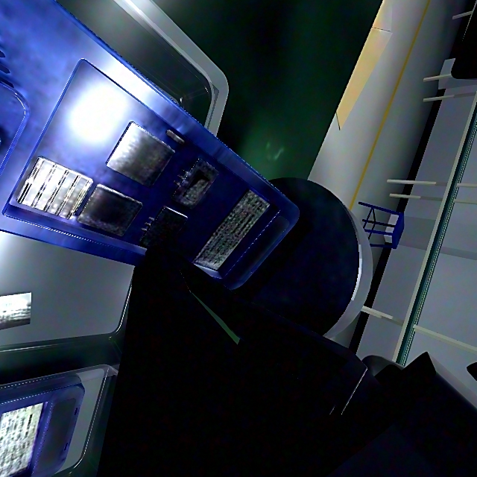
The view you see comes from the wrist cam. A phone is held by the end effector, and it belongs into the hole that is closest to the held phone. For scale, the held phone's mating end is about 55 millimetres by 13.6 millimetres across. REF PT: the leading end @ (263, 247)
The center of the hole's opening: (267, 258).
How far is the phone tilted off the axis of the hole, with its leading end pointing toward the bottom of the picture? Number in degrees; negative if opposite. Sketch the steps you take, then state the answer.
Leading end at (263, 247)
50 mm back along its center line: (188, 209)
If it were straight, that would be at (190, 225)
The difference has a component of 14.7 px toward the top of the picture
At about 2.64 px/mm, that's 14.7 / 2.64 = 5.6 mm
Its tail end leans asin(5.6 / 50) = 6° that way, so its leading end points toward the bottom of the picture
So: +6
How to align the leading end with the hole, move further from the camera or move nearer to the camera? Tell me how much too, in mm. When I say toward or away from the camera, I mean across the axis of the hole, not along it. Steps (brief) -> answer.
Leading end at (263, 247), hole at (267, 258)
Gap along the axis ≈ 2.6 mm
Pushed straight in, it lands at (266, 248)
Its miss has a component of 4.4 px further from the camera
Scale that way ≈ 1.59 px/mm
Offset = 4.4 / 1.59 = 2.8 mm
So: nearer, 2.8 mm
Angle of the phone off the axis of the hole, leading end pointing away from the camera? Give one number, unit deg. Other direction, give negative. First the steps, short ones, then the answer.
If it were straight, the phone would be seen about 34° from end-on
It's seen about 40° from end-on
Its tail end leans 40 - 34 = 6° further from the camera, so its leading end points nearer to the camera
So: -6
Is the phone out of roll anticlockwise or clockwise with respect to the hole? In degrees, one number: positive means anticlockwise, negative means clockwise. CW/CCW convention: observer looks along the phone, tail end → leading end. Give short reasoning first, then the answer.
Across its leading end, its midline runs from (235, 280) to (293, 212)
Matched to the hole, that would run from (235, 280) to (293, 212)
So it's rolled about 0°
So: 0
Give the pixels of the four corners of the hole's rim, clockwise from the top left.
(292, 207), (314, 224), (244, 308), (229, 287)
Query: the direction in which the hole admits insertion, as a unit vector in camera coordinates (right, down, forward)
[0.62, 0.20, 0.76]
